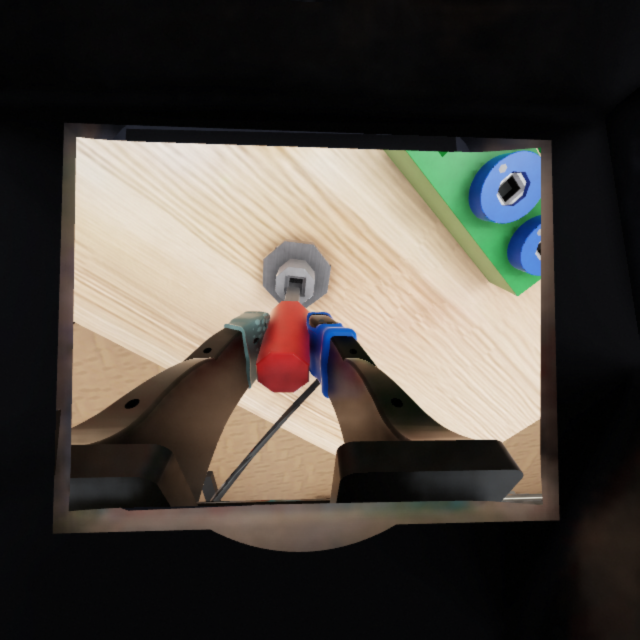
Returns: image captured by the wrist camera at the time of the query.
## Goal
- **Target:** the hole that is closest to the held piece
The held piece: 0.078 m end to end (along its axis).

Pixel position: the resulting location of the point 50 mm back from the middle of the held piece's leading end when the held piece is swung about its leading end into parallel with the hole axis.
(287, 331)
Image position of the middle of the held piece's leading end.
(293, 291)
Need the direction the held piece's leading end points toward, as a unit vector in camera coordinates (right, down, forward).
[-0.04, -0.48, 0.88]
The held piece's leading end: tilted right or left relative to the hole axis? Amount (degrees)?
Left, 0.6 degrees
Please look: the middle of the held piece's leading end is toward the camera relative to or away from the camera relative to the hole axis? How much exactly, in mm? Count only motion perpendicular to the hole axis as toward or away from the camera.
Away, 3.3 mm
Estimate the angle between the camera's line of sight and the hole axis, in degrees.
19.8 degrees
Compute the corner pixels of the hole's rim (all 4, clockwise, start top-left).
(285, 276), (305, 278), (303, 296), (284, 294)
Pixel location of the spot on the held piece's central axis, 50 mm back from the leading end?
(288, 333)
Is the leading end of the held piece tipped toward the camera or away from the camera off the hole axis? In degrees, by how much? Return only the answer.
Toward, 1.4 degrees
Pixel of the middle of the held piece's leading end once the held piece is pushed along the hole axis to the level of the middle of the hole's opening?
(293, 291)
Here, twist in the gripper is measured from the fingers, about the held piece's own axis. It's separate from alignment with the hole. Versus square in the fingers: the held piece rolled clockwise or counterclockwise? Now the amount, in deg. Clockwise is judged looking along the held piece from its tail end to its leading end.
Clockwise, 0.4 degrees
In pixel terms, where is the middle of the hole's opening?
(294, 286)
